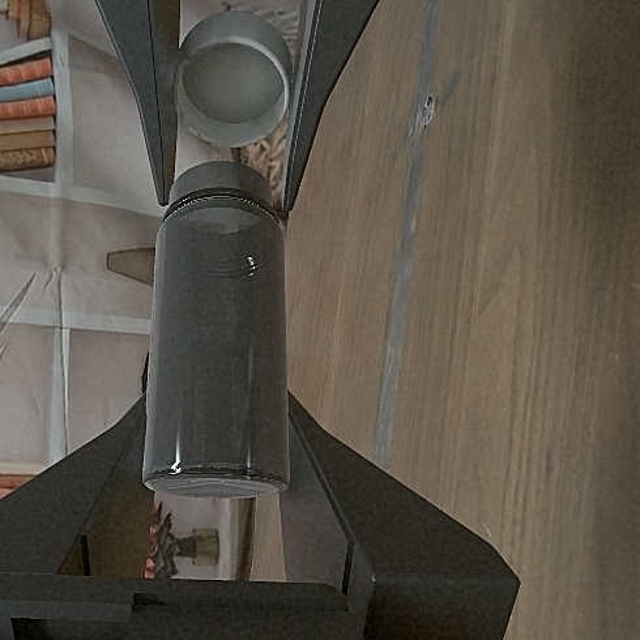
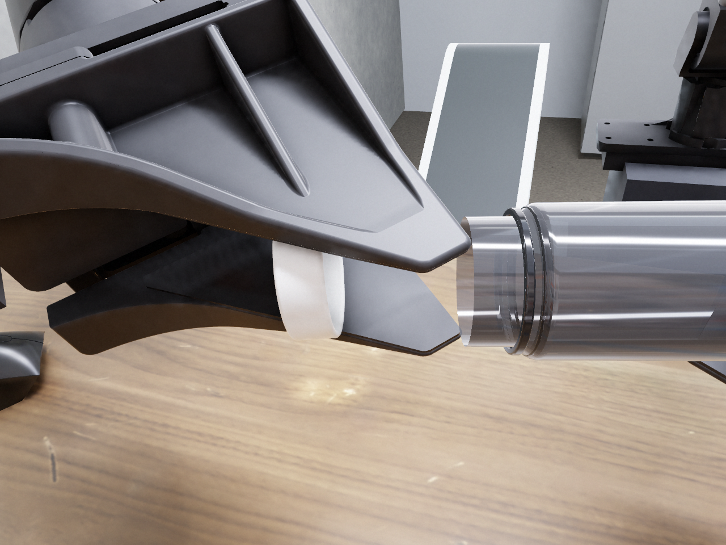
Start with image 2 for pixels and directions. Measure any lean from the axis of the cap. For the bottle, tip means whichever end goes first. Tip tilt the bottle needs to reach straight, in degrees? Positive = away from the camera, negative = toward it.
+2°

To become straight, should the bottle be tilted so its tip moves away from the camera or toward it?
It should be tilted so its tip moves away from the camera.

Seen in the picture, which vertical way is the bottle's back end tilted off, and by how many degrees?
Down, 4°

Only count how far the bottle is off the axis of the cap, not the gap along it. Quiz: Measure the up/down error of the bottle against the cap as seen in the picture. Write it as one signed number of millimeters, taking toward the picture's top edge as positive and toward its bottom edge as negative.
-6.2 mm

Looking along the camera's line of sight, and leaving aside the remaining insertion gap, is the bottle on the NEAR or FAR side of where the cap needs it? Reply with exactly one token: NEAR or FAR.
NEAR

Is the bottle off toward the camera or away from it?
toward
